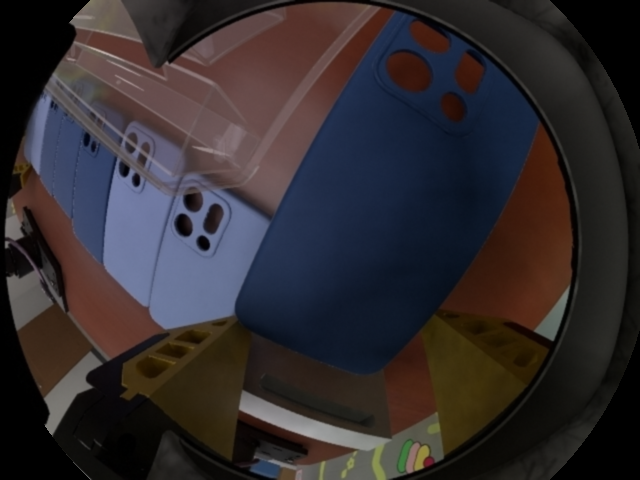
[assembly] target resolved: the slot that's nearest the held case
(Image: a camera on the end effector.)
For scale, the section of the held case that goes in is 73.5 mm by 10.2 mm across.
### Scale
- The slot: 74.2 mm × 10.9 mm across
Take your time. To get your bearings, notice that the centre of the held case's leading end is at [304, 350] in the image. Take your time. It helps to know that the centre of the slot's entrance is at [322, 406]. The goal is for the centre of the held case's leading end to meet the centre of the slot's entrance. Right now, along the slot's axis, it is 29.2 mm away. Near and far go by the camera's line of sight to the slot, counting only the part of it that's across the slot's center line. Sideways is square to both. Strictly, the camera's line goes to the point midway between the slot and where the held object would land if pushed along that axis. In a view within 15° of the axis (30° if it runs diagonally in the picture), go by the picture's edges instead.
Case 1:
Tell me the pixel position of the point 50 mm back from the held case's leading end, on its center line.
[367, 262]

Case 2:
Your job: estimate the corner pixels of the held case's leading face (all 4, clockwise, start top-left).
[245, 314], [360, 364], [362, 378], [238, 327]

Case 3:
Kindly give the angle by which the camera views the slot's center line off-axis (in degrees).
41°

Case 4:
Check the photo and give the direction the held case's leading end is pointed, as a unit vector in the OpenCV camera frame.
[-0.48, 0.83, 0.29]

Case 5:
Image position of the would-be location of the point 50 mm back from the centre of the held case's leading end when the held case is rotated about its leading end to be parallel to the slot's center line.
[374, 268]

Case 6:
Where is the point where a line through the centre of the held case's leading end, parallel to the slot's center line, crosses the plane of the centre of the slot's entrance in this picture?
[278, 378]

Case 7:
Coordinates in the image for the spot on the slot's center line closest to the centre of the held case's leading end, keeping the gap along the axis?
[355, 382]

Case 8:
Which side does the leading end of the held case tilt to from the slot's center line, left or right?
Right

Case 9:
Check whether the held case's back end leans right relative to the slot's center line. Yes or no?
No

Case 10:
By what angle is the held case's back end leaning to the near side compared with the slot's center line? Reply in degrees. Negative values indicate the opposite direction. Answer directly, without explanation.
0

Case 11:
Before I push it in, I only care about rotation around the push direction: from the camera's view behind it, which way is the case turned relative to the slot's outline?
Counterclockwise

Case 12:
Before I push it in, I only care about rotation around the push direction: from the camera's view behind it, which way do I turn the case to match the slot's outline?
Clockwise

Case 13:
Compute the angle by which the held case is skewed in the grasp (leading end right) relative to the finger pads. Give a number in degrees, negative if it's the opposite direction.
-31

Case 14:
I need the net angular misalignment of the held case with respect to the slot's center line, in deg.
4°
